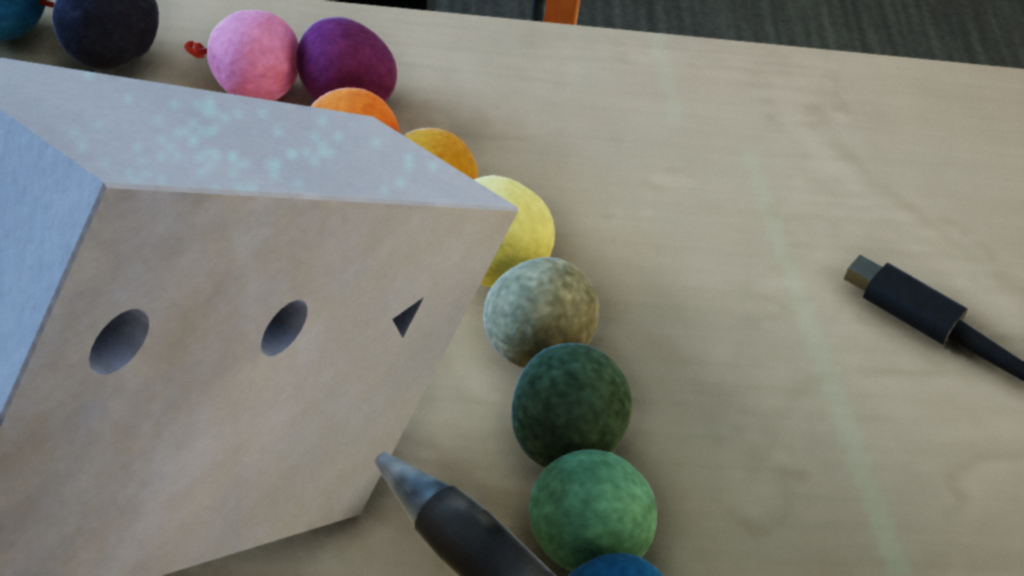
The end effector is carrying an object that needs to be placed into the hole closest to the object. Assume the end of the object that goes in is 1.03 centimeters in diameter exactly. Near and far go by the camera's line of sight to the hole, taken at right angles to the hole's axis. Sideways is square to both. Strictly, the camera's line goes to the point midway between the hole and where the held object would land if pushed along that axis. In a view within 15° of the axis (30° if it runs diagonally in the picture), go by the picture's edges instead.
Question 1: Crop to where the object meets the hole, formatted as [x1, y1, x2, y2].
[240, 76, 740, 576]
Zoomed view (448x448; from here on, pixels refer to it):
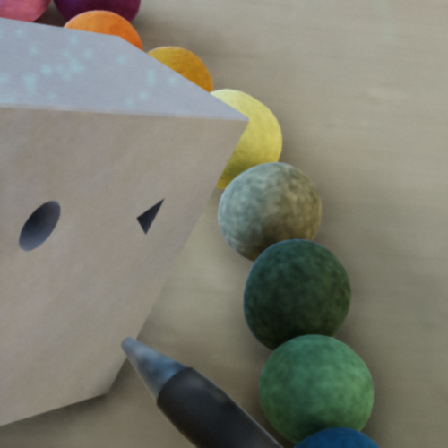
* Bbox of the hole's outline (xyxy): [19, 200, 60, 251]

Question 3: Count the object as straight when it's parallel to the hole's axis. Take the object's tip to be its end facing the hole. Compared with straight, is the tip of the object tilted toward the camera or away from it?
The tip is tilted 5° away from the camera.

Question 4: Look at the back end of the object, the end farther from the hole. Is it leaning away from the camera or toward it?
Toward it
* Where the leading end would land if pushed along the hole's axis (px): (3, 252)
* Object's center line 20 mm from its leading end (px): (203, 412)
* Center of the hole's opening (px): (40, 226)

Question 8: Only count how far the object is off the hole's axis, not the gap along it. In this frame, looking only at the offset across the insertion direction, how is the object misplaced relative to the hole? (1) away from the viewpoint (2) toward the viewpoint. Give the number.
2
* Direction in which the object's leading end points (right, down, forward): [-0.71, -0.55, 0.44]
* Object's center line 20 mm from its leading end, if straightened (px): (212, 405)

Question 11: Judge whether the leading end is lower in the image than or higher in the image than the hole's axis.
Lower
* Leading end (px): (125, 341)
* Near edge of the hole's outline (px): (28, 217)

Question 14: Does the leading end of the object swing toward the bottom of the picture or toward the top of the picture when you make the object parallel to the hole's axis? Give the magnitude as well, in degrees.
Down, 5 degrees

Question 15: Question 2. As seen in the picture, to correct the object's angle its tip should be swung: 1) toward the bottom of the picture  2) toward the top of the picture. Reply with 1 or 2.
1
